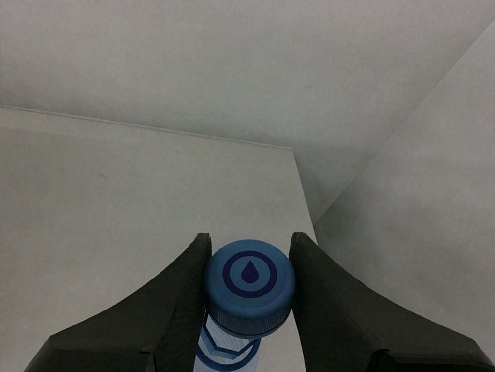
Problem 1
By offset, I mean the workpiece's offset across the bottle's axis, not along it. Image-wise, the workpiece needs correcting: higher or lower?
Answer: Lower

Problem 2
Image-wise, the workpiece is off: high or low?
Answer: High

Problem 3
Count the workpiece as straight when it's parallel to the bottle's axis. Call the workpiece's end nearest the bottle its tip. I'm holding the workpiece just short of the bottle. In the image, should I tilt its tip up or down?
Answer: Up

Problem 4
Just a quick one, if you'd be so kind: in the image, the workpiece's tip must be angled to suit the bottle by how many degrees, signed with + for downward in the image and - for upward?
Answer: -11°

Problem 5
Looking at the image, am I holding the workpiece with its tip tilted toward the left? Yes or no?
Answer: No

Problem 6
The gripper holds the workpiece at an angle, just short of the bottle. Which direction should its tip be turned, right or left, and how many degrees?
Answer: Left, 14 degrees
